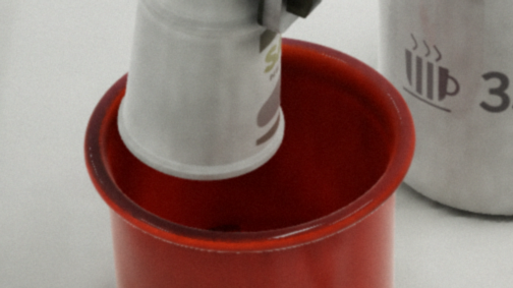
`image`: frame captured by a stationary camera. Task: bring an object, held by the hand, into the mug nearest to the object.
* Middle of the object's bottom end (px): (201, 125)
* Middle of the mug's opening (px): (250, 134)
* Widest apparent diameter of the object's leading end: 166 px
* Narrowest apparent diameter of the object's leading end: 109 px
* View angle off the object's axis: 49 degrees
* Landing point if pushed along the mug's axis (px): (202, 145)
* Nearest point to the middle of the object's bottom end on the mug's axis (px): (249, 114)
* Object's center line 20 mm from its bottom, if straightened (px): (196, 67)
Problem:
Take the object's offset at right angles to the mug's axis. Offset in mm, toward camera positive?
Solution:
3.8 mm
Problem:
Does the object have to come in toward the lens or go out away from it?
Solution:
out
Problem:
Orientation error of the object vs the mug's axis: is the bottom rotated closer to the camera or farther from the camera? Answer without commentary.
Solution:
Farther
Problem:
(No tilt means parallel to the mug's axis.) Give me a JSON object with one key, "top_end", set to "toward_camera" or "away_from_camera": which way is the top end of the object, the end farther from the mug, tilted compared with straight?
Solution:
{"top_end": "toward_camera"}
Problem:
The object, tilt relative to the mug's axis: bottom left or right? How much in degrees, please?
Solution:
6 degrees left
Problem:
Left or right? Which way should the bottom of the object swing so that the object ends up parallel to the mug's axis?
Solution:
Right
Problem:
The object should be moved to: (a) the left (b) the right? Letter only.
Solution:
b
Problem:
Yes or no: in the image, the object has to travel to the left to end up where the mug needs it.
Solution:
No
